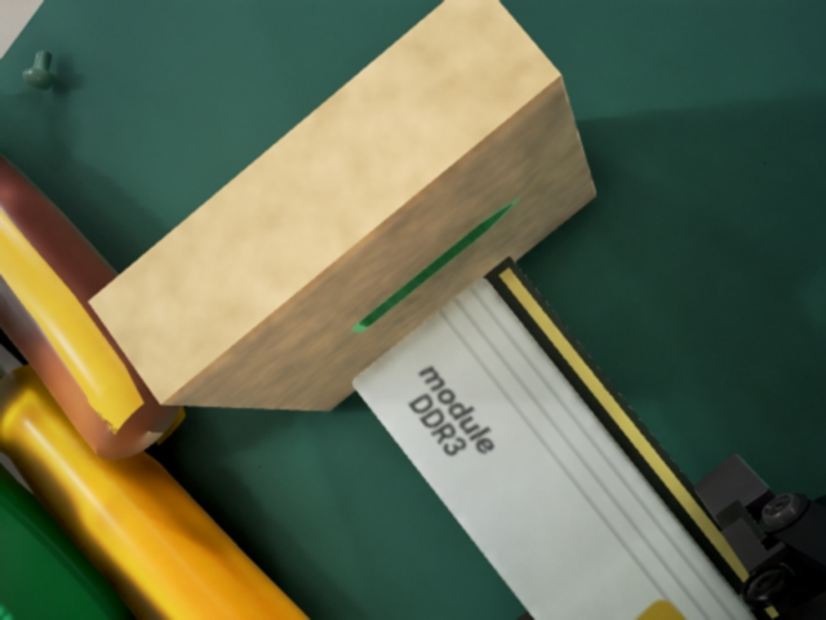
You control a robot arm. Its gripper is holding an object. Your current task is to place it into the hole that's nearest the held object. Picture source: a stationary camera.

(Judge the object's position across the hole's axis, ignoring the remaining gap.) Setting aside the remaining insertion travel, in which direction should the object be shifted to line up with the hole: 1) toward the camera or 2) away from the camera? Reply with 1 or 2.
2

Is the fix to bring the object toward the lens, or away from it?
Away from the lens, 12.0 mm.

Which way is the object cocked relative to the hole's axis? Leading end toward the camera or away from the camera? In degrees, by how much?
Toward, 7.0°

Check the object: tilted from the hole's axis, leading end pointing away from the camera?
No

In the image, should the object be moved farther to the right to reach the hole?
Yes

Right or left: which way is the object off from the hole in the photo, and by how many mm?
Left, 6.0 mm

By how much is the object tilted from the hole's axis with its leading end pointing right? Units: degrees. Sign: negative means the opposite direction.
-0.3

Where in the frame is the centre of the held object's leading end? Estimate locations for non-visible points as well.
[430, 318]

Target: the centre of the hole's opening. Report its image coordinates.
[436, 265]

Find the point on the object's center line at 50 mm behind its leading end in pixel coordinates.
[637, 581]

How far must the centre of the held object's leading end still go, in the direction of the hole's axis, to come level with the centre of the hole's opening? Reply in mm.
8.6 mm

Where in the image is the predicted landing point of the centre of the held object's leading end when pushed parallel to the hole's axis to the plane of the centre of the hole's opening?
[396, 275]

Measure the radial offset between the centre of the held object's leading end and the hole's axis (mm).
13.4 mm
